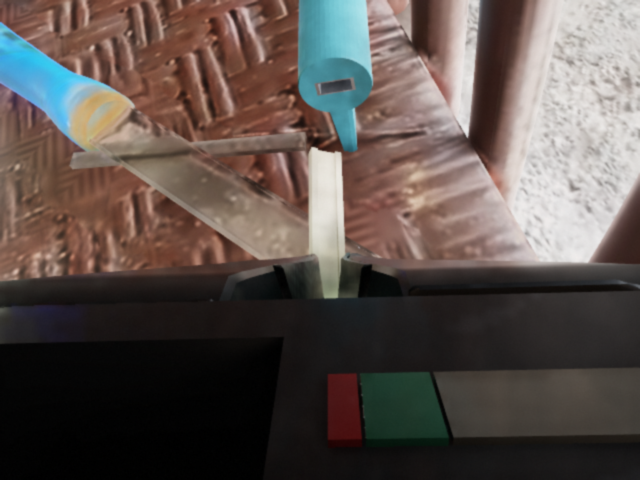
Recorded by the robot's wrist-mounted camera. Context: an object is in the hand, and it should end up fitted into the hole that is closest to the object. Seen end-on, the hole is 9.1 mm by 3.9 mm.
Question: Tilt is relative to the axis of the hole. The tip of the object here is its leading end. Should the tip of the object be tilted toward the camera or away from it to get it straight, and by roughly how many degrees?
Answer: Away from the camera, 2°

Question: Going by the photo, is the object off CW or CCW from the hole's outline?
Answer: It's off 29° CW.

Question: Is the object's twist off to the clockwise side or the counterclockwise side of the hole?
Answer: clockwise

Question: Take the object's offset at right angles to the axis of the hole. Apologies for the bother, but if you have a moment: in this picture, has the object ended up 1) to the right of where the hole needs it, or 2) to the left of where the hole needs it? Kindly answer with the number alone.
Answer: 2

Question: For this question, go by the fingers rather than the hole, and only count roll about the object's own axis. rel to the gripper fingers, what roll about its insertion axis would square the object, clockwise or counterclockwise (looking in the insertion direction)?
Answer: counterclockwise

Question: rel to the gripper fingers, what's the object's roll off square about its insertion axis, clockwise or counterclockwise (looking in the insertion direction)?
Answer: clockwise
